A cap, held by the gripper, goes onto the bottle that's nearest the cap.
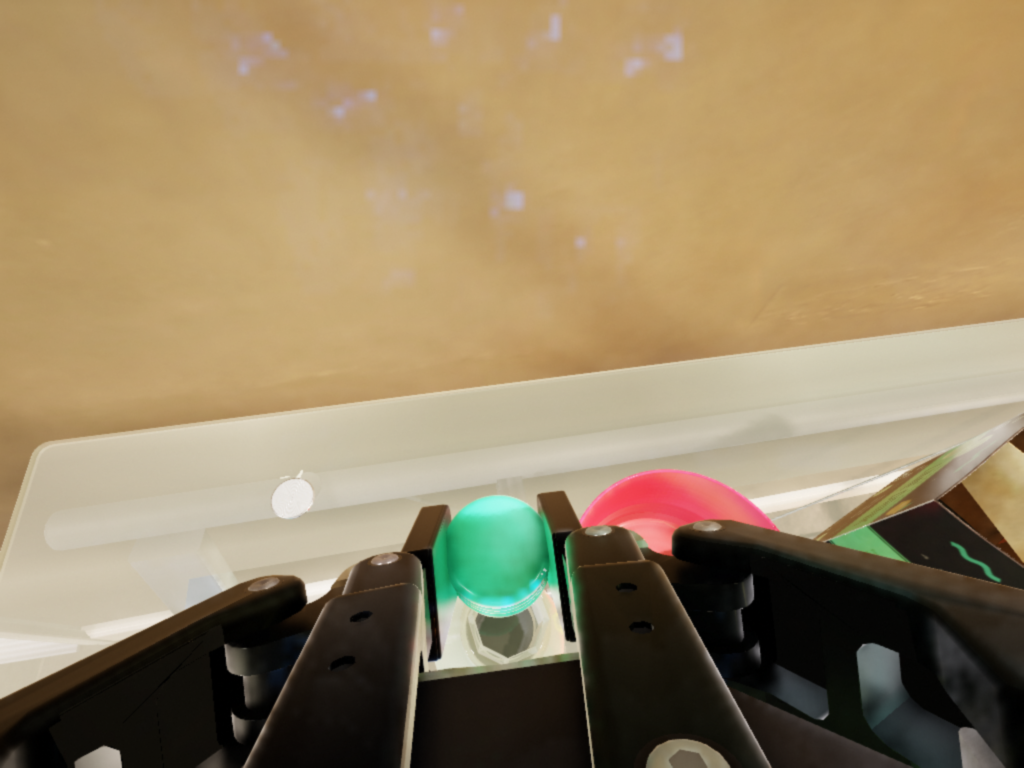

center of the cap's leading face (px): [499, 563]
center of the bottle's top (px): [508, 618]
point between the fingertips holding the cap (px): [497, 540]
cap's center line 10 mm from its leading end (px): [497, 553]
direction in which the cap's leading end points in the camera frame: [0.03, 0.56, 0.83]
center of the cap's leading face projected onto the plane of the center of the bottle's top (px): [499, 566]

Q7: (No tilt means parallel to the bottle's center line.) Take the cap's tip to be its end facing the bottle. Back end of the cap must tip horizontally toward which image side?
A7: Right

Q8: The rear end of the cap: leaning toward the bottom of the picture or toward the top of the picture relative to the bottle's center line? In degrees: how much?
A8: 3° up

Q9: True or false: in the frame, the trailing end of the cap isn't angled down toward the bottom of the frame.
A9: True

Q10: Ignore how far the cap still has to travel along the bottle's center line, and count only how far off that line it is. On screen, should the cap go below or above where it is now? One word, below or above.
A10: below

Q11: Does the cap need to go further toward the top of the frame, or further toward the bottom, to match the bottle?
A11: Further toward the bottom
